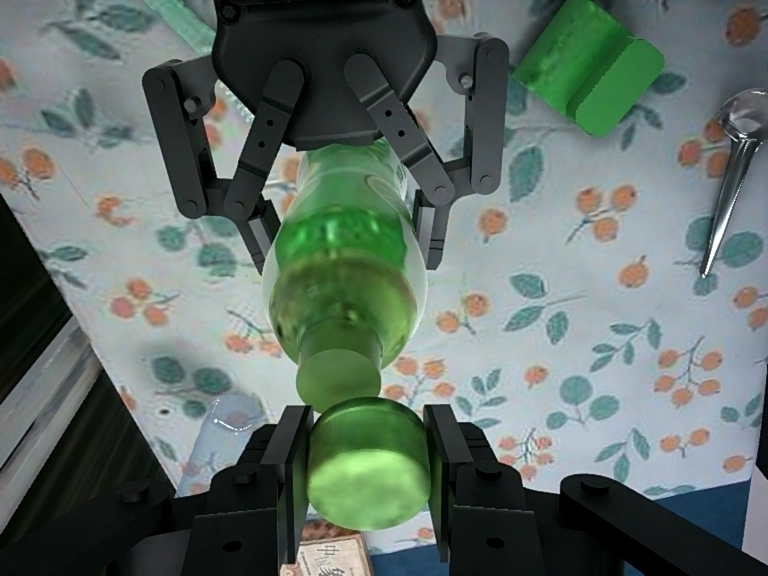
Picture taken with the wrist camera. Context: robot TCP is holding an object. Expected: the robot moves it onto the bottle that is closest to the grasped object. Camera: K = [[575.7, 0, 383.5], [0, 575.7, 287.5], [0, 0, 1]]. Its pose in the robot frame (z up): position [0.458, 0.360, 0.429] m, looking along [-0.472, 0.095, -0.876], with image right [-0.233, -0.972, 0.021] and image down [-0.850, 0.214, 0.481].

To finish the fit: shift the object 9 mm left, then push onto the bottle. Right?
No. Tilt the object's tail end 2.8 degrees to the near side, pivoting on its leading end. Then make that move, and guide it straight on.
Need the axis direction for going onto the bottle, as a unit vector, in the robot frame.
[0.00, 0.00, -1.00]
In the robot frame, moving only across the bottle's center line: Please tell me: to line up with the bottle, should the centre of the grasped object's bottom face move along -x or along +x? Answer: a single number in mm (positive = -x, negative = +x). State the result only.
-2
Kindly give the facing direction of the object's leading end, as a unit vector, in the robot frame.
[0.05, -0.01, -1.00]
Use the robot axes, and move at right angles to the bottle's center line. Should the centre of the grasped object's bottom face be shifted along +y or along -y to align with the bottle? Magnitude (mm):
+y, 9 mm
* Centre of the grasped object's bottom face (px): (368, 439)
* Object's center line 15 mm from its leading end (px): (368, 487)
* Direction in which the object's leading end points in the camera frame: [-0.02, -0.52, 0.85]
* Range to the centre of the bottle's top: 17.2 cm
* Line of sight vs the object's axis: 46.4 degrees
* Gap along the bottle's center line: 23 mm
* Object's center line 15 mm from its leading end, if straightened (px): (368, 485)
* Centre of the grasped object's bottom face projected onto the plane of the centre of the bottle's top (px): (369, 384)
